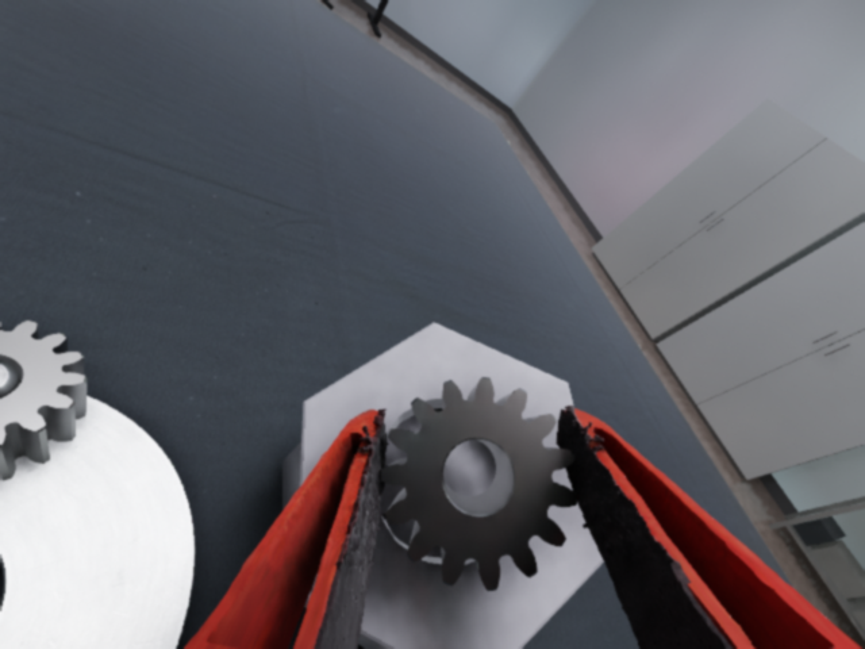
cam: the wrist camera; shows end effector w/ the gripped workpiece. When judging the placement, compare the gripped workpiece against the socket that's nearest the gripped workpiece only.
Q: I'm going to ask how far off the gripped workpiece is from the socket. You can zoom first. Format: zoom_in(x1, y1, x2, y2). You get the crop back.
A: zoom_in(270, 309, 610, 649)
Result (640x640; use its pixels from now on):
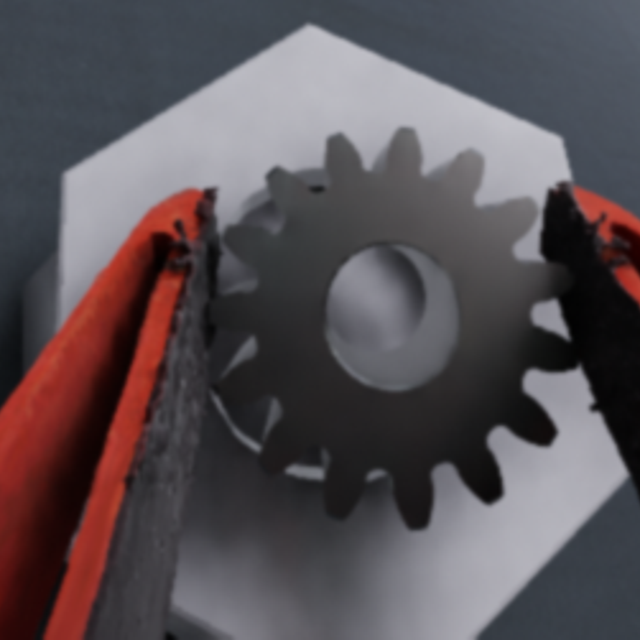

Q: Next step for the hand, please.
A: Tilt the gripped workpiece's tail end 6.1° to the right and 8.9° toward the top of the picture, pivoting on its leading end. Move the gripped workpiece 4.0 mm to the left and 1.6 mm toward the bottom of the picture. Then push it straight in.
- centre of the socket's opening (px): (341,310)
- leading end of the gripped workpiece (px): (374,296)
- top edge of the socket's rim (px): (338,165)
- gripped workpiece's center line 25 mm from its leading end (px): (392,313)
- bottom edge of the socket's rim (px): (344,484)
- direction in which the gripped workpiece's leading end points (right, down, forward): [0.01, 0.28, 0.96]
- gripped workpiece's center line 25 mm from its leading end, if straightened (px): (413,277)
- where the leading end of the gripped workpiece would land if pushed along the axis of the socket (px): (366,299)
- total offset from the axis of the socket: 4.3 mm
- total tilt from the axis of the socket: 10.8°
